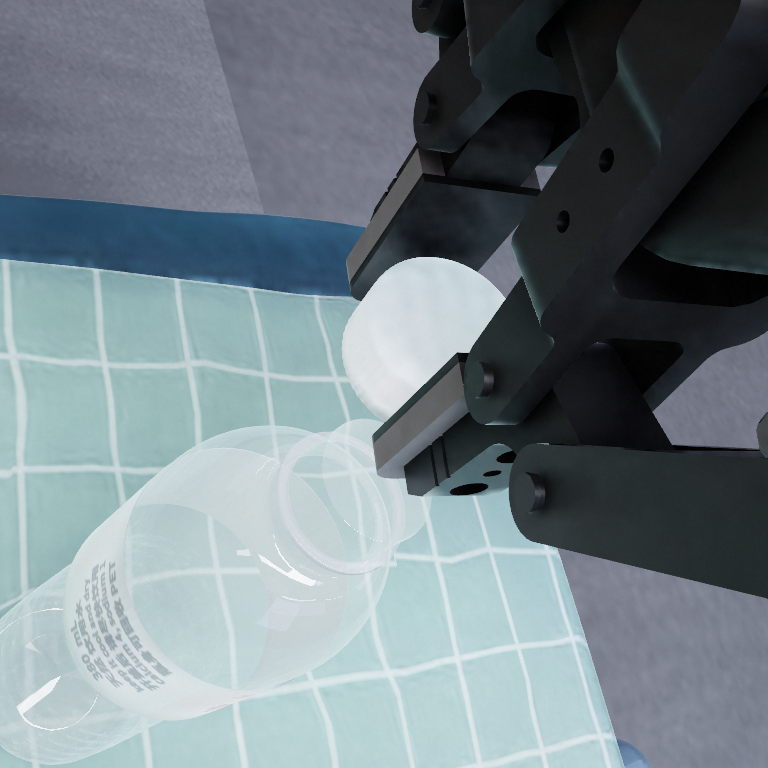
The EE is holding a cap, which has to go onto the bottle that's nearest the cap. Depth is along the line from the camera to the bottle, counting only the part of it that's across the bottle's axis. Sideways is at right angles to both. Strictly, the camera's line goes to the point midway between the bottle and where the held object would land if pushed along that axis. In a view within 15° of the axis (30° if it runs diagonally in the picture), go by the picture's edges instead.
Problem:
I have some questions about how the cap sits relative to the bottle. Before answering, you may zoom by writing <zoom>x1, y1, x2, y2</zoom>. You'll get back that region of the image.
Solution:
<zoom>200, 290, 570, 660</zoom>
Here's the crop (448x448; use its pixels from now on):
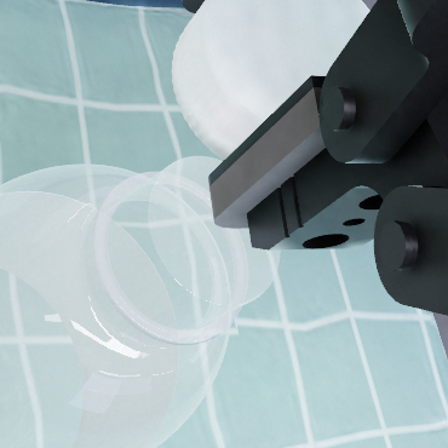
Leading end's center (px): (264, 87)
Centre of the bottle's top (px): (216, 228)
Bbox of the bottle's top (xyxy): [148, 155, 280, 305]
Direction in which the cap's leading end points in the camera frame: [-0.36, 0.43, 0.83]
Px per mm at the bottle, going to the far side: 4.7
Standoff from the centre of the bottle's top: 22.4 mm
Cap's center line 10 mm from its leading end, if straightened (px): (304, 58)
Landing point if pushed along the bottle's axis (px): (186, 145)
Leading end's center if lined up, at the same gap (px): (299, 177)
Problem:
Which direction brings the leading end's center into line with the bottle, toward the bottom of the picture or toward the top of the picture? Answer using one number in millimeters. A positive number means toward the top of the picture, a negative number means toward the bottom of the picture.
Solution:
-14.2
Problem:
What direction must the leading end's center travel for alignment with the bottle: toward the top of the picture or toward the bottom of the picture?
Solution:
Down
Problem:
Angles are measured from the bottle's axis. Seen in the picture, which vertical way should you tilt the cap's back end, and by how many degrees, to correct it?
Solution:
Down, 7°
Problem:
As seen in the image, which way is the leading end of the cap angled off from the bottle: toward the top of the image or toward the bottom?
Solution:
bottom
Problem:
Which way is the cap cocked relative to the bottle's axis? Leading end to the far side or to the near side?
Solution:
Far side
